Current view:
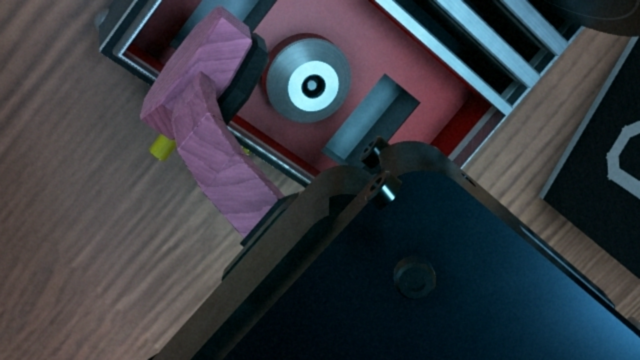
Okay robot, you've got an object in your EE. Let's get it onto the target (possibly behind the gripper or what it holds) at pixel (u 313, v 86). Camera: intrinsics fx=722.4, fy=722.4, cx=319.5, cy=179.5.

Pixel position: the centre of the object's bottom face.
x=294, y=128
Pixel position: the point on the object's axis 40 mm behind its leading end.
x=307, y=170
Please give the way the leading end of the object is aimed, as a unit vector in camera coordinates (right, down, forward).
[-0.14, -0.42, 0.90]
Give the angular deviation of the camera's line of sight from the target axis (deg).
24°
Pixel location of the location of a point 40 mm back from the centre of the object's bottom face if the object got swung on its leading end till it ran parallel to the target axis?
x=323, y=170
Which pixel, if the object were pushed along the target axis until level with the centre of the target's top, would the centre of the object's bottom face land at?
x=279, y=105
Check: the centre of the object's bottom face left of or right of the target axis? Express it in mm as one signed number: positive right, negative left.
-15.0
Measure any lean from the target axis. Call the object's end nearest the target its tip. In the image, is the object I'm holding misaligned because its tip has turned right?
Yes
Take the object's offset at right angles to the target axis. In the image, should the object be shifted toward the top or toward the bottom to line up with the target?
Toward the top
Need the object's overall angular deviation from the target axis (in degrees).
8°
